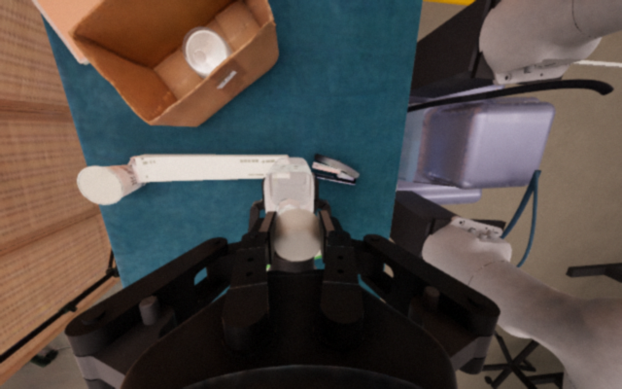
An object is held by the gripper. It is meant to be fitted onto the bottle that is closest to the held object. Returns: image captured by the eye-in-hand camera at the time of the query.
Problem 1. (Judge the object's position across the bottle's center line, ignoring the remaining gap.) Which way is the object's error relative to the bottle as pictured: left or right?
Right
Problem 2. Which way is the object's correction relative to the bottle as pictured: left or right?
Left
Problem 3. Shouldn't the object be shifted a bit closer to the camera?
No
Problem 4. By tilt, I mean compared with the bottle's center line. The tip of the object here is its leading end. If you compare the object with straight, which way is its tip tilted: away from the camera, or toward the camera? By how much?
Toward the camera, 18 degrees
